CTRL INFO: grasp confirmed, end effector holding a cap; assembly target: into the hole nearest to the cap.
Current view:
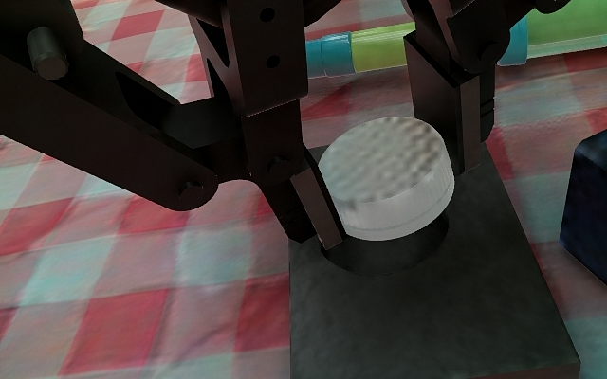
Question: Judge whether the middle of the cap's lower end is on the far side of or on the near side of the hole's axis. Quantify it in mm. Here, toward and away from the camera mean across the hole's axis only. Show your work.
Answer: Lower end at [389, 192], hole at [380, 223]
Gap along the axis ≈ 14.7 mm
Pushed straight in, it lands at [396, 228]
Its miss has a component of 8.5 px to the near side
Scale that way ≈ 2.37 px/mm
Offset = 8.5 / 2.37 = 3.6 mm
Answer: 3.6 mm to the near side
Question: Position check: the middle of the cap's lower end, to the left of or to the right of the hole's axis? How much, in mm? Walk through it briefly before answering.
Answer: Lower end at [389, 192], hole at [380, 223]
Gap along the axis ≈ 14.7 mm
Pushed straight in, it lands at [396, 228]
Its miss has a component of 14.7 px right
Scale that way ≈ 3.4 px/mm
Offset = 14.7 / 3.4 = 4.3 mm
Answer: 4.3 mm right
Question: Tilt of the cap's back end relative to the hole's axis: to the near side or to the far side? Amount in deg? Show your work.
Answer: Lower end at [389, 192]
10 mm back along its center line: [380, 166]
If it were straight, that would be at [385, 164]
The difference has a component of 0.4 px to the near side
At about 2.34 px/mm, that's 0.4 / 2.34 = 0.2 mm
Its back end leans asin(0.2 / 10) = 1° that way, so its lower end points to the far side
Answer: 1° to the near side
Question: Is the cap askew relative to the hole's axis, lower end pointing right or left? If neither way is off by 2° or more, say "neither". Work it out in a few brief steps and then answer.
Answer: Lower end at [389, 192]
10 mm back along its center line: [380, 166]
If it were straight, that would be at [385, 164]
The difference has a component of 4.8 px left
At about 3.76 px/mm, that's 4.8 / 3.76 = 1.3 mm
Its back end leans asin(1.3 / 10) = 7° that way, so its lower end points right
Answer: Right
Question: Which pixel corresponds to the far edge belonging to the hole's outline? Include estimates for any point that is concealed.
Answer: [373, 180]
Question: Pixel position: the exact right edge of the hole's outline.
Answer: [447, 211]
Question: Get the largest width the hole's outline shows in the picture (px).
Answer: 135
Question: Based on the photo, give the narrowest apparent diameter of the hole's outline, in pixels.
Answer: 94
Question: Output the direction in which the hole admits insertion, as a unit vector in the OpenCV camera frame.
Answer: [0.22, 0.74, 0.64]
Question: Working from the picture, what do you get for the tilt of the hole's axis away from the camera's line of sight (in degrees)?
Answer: 46
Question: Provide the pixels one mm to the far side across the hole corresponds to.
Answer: 2.3
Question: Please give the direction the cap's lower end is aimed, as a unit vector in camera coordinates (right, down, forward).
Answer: [0.34, 0.70, 0.63]
